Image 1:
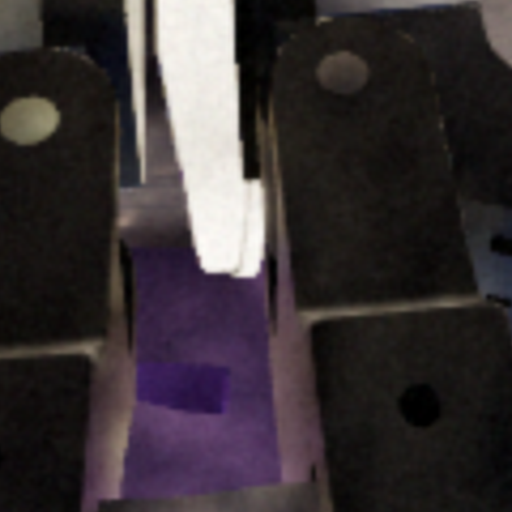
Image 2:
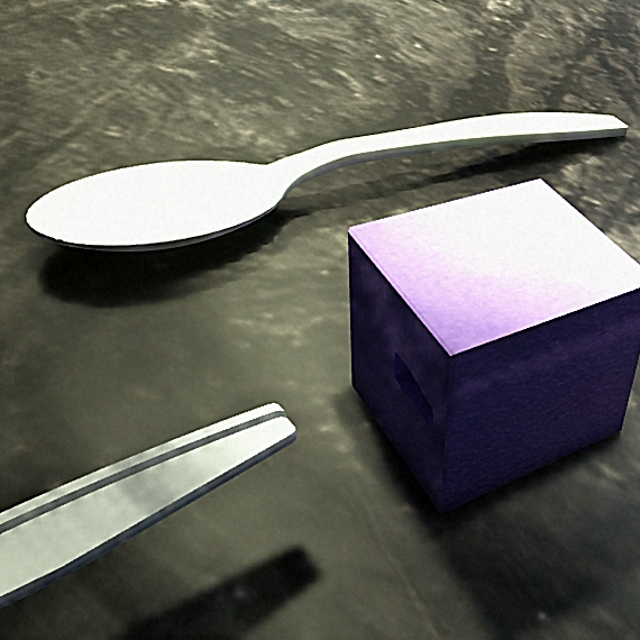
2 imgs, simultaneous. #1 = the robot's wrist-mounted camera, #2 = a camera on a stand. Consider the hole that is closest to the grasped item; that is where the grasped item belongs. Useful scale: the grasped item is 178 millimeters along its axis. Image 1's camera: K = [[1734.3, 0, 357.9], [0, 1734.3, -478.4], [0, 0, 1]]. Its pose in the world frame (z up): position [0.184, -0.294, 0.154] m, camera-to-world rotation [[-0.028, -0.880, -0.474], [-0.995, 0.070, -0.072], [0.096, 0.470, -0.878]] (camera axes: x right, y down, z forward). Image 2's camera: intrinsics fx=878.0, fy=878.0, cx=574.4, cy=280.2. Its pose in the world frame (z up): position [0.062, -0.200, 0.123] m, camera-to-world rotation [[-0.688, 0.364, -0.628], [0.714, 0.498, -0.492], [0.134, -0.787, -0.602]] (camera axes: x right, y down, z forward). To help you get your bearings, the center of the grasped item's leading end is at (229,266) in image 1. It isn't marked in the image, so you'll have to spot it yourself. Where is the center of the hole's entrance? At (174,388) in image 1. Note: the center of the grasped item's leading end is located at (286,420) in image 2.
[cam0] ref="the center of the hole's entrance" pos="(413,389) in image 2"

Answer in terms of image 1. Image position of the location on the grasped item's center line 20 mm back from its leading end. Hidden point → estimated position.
(224,142)
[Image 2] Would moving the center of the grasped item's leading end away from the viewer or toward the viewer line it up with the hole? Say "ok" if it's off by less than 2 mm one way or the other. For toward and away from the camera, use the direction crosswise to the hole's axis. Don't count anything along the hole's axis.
toward
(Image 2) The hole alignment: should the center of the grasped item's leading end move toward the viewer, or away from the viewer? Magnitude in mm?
4.2 mm toward
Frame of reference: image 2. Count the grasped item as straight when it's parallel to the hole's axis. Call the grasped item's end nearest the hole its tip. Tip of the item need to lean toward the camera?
Yes
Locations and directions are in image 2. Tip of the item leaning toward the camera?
No
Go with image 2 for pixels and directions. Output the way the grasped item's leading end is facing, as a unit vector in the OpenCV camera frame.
[0.71, -0.34, 0.62]
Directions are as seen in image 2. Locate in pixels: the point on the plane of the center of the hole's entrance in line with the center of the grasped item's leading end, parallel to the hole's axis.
(400,379)
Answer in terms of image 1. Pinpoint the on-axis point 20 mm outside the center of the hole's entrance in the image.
(191,272)
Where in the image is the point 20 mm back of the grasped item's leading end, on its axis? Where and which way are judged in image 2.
(157,482)
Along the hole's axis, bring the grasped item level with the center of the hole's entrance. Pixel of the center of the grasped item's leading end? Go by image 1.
(211,376)
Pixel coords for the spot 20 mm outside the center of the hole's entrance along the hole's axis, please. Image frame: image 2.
(293,434)
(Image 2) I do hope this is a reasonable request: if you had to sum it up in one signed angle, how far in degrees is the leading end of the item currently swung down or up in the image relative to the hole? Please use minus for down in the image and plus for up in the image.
+6°
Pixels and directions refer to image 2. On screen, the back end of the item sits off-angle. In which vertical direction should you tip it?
Up
